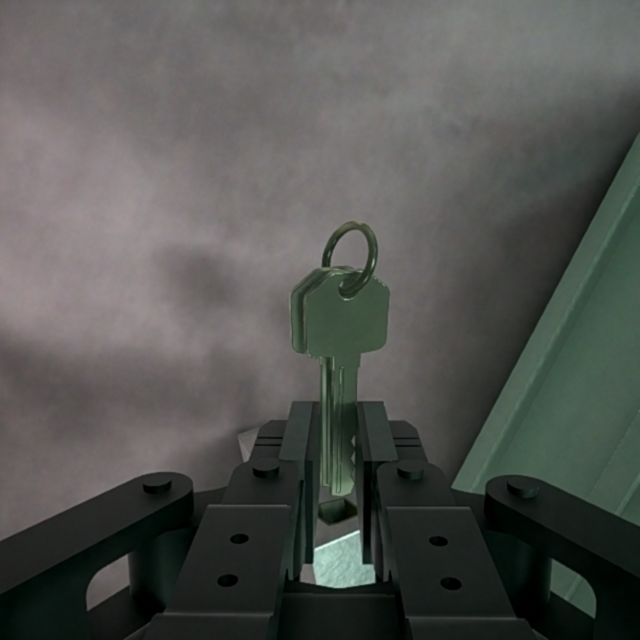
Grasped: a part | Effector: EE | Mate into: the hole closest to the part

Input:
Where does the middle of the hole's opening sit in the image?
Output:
[335, 510]

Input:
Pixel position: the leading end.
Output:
[335, 490]

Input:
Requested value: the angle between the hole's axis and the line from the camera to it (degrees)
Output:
51.9

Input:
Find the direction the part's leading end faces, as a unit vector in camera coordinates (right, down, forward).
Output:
[0.00, 0.92, 0.38]

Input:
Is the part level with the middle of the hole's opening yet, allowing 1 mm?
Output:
No

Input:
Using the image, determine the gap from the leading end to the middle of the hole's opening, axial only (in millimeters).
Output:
8.2

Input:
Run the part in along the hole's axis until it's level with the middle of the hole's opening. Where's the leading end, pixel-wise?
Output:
[340, 516]

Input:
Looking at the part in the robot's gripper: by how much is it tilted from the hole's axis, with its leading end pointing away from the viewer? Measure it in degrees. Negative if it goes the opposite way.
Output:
1.4

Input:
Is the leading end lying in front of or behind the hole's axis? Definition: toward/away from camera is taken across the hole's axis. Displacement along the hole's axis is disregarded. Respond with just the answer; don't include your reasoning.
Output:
In front

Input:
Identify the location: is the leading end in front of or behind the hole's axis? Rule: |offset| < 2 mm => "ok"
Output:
In front

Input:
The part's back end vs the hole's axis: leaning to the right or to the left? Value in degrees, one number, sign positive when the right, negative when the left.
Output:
8.5

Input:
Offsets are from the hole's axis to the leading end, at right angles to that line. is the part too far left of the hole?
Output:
no
